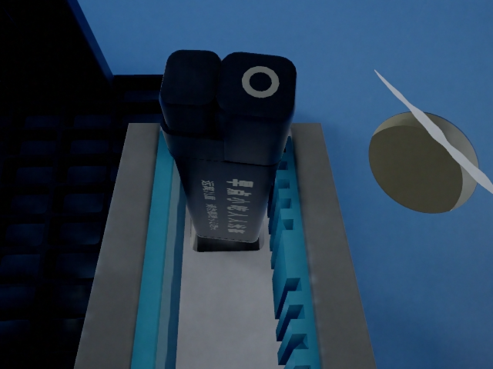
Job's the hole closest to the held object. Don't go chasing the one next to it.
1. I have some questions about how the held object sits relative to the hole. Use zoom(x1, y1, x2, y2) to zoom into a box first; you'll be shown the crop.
zoom(140, 110, 300, 270)
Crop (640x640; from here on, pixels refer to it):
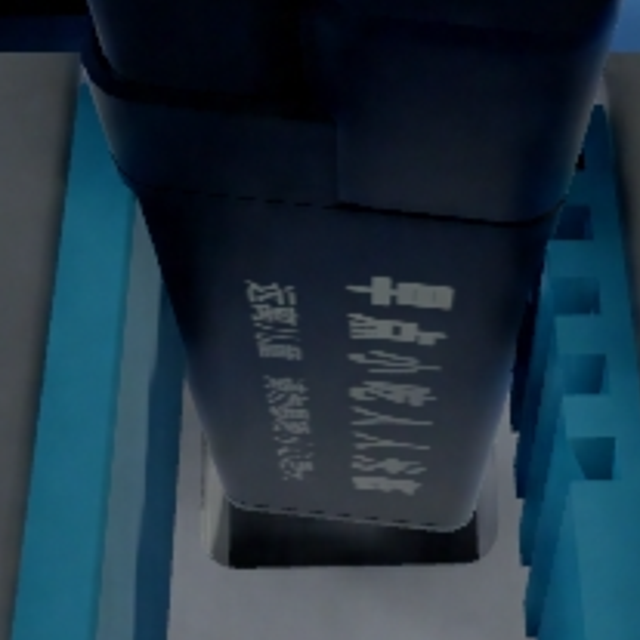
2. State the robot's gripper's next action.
Roll the held object 7° counterclockwise, as seen from its top. Then guide it straight in.
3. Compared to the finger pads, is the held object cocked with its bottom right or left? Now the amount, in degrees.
0°
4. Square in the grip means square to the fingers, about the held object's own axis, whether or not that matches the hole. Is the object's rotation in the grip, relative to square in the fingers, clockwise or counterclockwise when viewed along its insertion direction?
Clockwise
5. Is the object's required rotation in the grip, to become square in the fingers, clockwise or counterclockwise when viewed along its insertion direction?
Counterclockwise
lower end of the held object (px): [353, 456]
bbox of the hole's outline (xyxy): [199, 384, 500, 570]
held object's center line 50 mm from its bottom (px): [349, 204]
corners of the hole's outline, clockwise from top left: [203, 389], [493, 384], [500, 563], [199, 570]
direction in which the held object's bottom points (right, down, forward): [-0.04, 0.35, 0.94]
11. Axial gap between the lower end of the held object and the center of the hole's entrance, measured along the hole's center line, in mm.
Can't tell exactly from nearly end-on: roughly 2 to 16 mm. A side view would settle it.
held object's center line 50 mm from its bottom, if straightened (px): [339, 215]
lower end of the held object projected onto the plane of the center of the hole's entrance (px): [354, 474]
